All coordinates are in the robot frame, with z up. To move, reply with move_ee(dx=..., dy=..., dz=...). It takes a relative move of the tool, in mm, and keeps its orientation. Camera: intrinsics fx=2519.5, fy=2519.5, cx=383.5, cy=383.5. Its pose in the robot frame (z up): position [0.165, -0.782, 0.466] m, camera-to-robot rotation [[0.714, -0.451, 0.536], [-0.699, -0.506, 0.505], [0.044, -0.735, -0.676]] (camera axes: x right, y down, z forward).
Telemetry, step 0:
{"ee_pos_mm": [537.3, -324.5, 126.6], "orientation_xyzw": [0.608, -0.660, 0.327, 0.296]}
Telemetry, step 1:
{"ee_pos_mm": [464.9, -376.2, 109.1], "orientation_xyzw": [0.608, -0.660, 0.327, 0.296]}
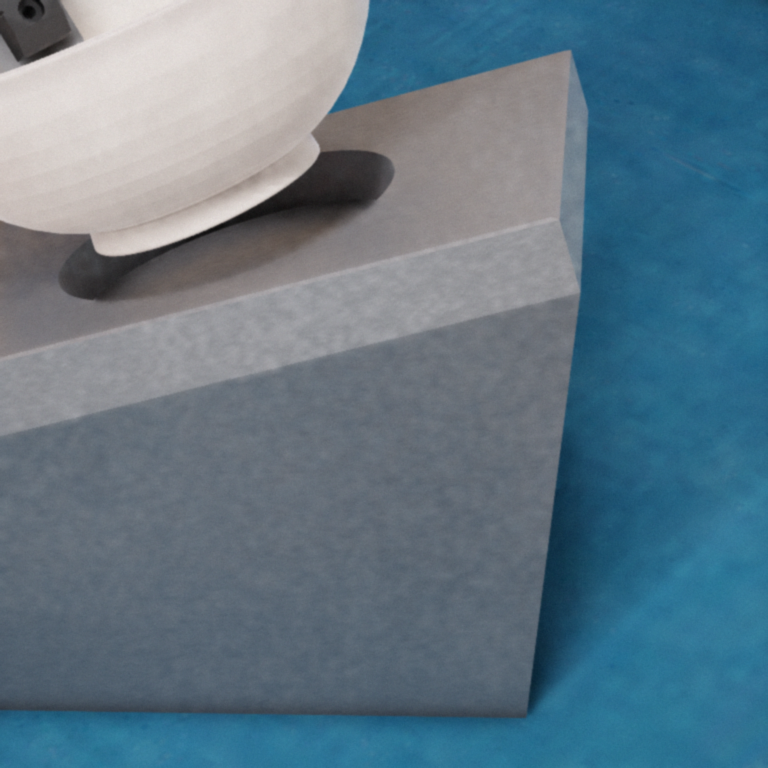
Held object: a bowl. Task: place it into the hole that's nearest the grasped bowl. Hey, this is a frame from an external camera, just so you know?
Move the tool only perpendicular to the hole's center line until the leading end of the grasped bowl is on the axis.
move_ee(dx=-1.3, dy=-5.6, dz=3.0)
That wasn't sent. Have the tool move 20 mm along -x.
move_ee(dx=-20.0, dy=0.0, dz=0.0)
